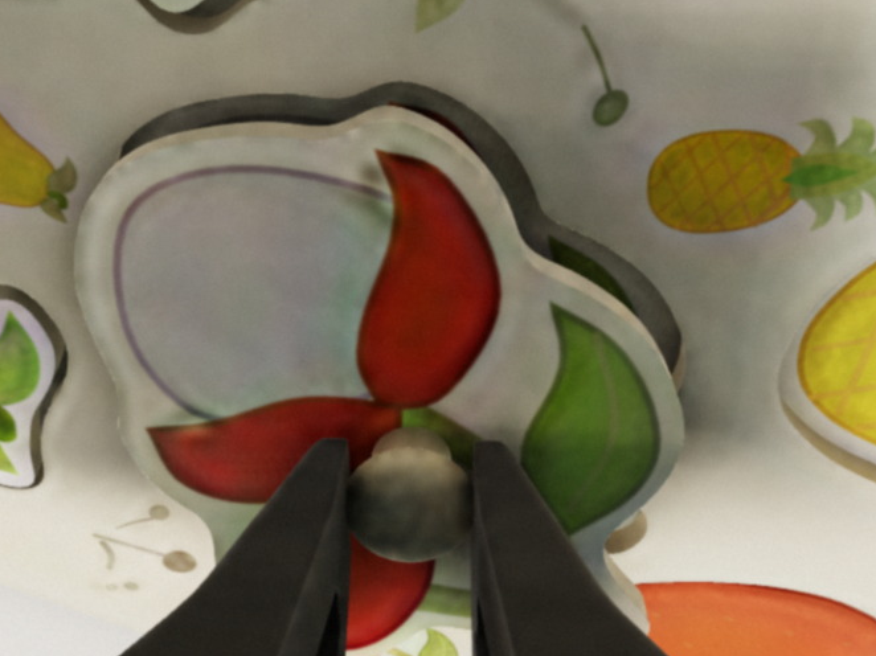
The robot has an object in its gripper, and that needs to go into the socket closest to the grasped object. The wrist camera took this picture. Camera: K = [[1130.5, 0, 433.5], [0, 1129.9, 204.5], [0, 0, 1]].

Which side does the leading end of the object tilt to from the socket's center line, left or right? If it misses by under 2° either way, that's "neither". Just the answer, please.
neither

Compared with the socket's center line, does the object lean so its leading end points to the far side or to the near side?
Far side

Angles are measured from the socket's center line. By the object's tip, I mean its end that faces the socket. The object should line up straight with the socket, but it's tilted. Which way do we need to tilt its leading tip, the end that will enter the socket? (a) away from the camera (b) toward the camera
b

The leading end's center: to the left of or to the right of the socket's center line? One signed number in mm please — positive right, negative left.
-0.8

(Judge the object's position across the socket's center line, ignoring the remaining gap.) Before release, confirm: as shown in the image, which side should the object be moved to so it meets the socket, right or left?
Right

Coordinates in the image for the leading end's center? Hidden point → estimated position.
[401, 410]

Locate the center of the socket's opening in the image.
[412, 358]

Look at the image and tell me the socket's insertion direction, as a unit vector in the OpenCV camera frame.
[0.03, -0.56, 0.83]

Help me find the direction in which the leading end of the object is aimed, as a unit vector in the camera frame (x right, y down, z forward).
[0.00, -0.41, 0.91]

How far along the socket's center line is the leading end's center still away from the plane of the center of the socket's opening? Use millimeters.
8.5 mm

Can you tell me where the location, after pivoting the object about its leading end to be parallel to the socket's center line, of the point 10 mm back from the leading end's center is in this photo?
[395, 482]

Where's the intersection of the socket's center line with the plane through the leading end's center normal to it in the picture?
[409, 412]

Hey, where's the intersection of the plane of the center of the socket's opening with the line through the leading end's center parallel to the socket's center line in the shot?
[405, 355]
